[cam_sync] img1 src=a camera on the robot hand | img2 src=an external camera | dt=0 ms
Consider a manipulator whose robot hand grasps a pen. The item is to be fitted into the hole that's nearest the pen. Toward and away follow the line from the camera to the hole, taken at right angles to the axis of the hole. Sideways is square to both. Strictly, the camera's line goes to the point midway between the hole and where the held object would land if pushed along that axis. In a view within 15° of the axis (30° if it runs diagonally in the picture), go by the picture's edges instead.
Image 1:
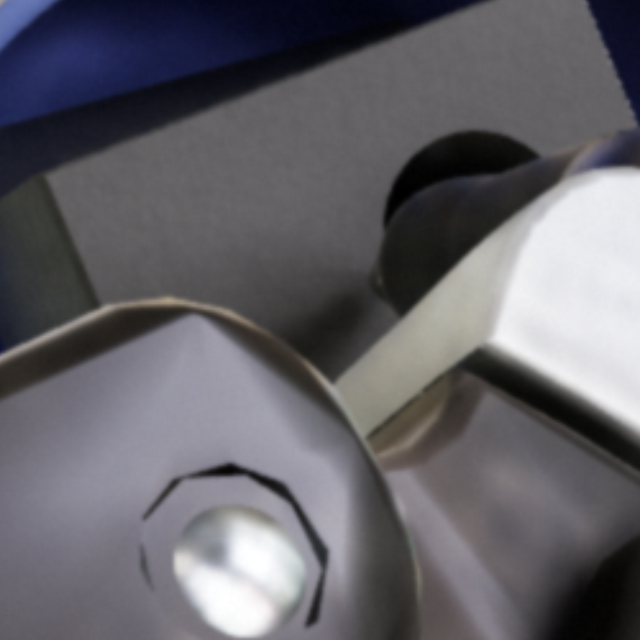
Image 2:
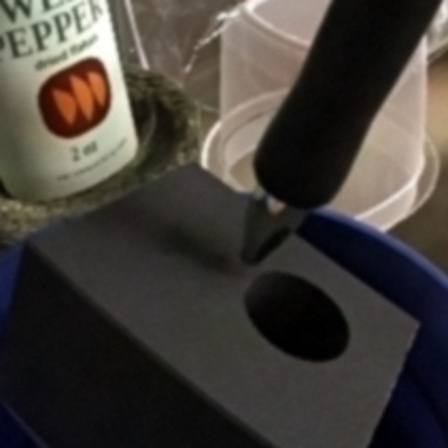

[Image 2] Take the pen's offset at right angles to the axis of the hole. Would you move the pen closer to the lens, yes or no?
Yes

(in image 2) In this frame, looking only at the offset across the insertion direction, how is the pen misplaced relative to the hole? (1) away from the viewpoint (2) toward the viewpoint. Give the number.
1

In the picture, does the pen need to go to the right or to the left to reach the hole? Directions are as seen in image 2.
It needs to go to the right.

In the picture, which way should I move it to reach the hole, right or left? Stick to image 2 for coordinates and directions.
right

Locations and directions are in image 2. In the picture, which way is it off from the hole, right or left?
left
